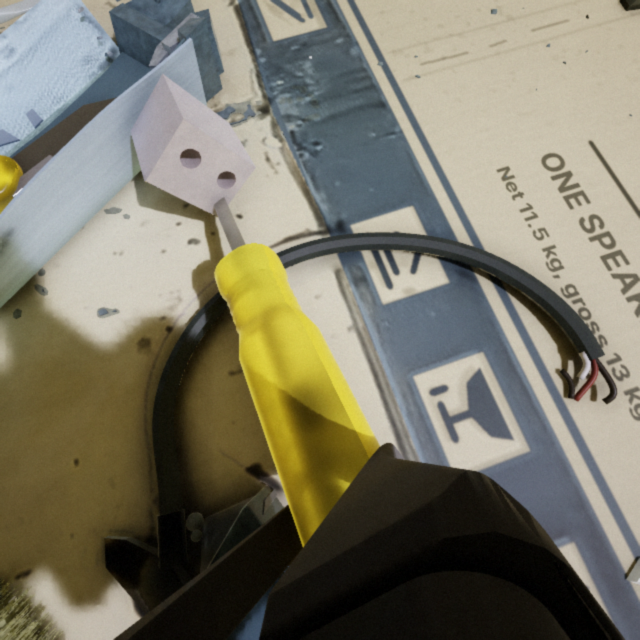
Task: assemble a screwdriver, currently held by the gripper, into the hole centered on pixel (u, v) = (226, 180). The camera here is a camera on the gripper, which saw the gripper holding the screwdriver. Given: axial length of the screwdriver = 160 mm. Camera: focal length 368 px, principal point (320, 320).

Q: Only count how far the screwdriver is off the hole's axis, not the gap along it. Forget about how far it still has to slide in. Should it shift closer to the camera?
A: Yes

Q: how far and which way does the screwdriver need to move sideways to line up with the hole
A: 7.2 mm right
